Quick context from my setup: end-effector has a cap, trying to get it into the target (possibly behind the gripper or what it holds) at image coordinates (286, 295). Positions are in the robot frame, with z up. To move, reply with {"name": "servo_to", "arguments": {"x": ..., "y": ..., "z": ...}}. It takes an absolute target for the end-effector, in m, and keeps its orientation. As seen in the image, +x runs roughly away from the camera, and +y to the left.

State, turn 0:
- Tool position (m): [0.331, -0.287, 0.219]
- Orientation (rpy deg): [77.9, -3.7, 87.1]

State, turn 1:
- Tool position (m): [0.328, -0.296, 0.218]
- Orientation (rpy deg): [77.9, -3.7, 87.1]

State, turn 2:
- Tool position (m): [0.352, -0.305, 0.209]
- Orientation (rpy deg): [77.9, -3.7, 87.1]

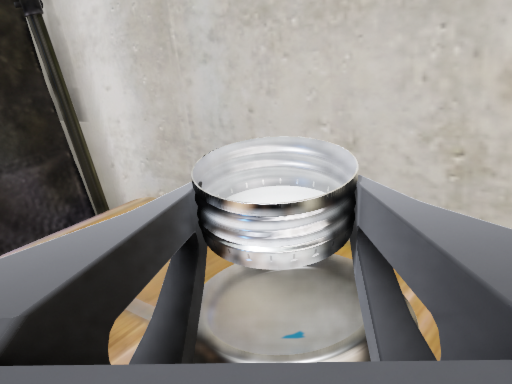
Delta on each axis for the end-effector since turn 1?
[0.024, -0.009, -0.009]
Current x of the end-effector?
0.352
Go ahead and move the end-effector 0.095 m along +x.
{"name": "servo_to", "arguments": {"x": 0.447, "y": -0.305, "z": 0.209}}
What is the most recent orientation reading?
[77.9, -3.7, 87.1]
